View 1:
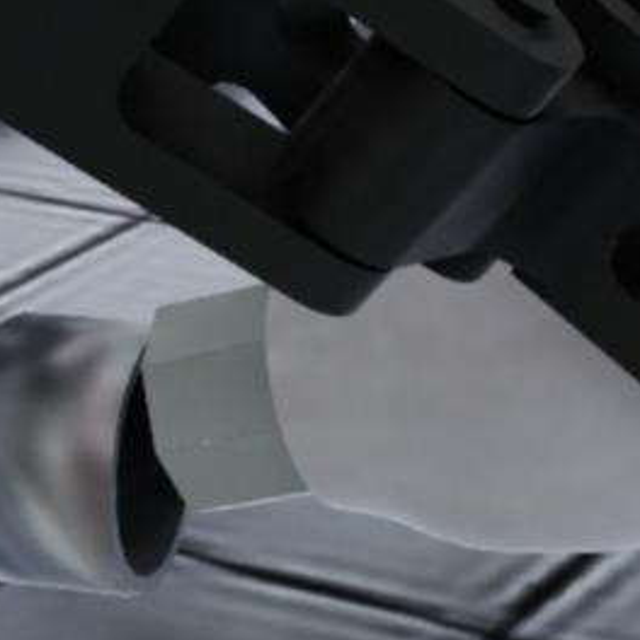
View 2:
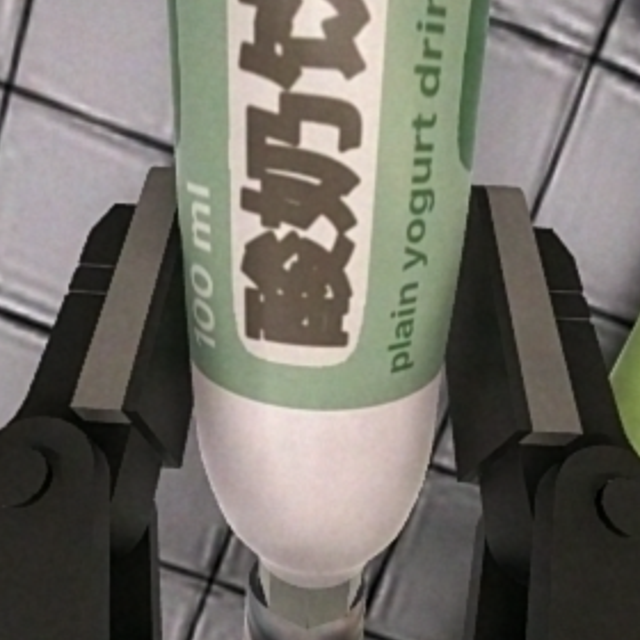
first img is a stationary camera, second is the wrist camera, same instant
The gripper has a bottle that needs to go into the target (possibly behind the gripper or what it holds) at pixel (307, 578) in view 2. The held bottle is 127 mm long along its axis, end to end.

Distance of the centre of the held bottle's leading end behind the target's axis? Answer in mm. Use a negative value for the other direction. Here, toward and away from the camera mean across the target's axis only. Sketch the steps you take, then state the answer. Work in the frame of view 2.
View 2: leading end at [310, 580], target at [307, 578]
View 1: leading end at [190, 409], target at [154, 460]
Let g be the gap along the axis, d the offset away from view 2's camera, and s the offset to the right in view 2
s ≈ 0.6 mm
In view 2 it looks -0.2 mm out along the axis: 0.81 g + 0.58 d = -0.2
In view 1 it looks -4.9 mm across the axis (down is positive): 0.91 d + 0.42 s = -4.9
Solving: g = 3.8 mm, d = -5.7 mm
Final answer: -5.7
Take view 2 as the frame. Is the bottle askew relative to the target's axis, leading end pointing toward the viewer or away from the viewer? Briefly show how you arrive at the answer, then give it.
If it were straight, the bottle would be seen about 54° from end-on
It's seen about 38° from end-on
Its tail end leans 54 - 38 = 16° toward the viewer, so its leading end points away from the viewer
Final answer: away
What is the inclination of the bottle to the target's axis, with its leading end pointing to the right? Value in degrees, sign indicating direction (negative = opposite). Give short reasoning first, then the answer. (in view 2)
Leading end at [310, 580]
50 mm back along its center line: [320, 360]
If it were straight, that would be at [324, 332]
The difference has a component of 2.7 px to the left
At about 5.87 px/mm, that's 2.7 / 5.87 = 0.5 mm
Its tail end leans asin(0.5 / 50) = 1° that way, so its leading end points to the right
Final answer: 1
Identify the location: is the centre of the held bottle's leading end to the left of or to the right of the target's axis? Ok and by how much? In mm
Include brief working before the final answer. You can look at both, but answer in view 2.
Leading end at [310, 580], target at [307, 578]
Gap along the axis ≈ 3.8 mm
Pushed straight in, it lands at [308, 597]
Its miss has a component of 2.7 px to the right
Scale that way ≈ 4.88 px/mm
Offset = 2.7 / 4.88 = 0.6 mm
Final answer: right, 0.6 mm
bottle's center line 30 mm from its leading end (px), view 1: [504, 346]
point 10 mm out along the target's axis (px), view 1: [259, 471]
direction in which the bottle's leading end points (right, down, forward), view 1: [-0.91, 0.19, 0.36]
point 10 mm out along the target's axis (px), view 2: [310, 534]
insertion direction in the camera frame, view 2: [-0.06, 0.99, 0.14]
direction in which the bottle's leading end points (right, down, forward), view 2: [-0.04, 0.91, 0.42]
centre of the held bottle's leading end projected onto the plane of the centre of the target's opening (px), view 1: [150, 405]
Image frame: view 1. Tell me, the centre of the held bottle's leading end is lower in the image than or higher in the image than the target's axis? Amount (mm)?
higher, 4.9 mm
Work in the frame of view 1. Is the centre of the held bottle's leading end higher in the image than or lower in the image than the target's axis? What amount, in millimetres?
higher, 4.9 mm
